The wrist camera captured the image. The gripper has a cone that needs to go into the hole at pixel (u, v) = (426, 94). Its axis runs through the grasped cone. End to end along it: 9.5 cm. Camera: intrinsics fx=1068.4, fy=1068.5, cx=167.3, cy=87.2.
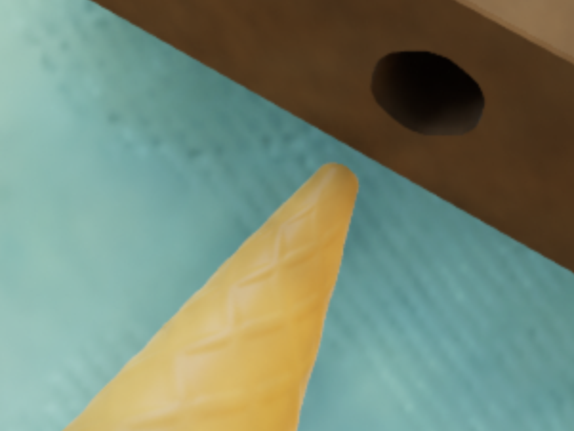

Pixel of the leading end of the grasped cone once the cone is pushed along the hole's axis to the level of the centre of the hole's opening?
(354, 149)
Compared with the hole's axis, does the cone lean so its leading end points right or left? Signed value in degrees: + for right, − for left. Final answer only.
3
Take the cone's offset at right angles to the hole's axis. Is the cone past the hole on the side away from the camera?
Yes
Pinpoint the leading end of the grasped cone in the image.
(344, 168)
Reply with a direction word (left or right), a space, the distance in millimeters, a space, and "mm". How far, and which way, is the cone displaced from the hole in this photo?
left 5.0 mm
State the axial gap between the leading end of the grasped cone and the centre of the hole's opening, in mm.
3.5 mm
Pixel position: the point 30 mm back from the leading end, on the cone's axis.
(232, 365)
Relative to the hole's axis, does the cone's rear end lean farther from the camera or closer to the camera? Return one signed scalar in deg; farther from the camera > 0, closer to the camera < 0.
15
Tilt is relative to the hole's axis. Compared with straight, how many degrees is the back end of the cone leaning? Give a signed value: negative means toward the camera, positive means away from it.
+15°
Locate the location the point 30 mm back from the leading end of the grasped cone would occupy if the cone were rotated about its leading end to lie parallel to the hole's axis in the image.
(251, 351)
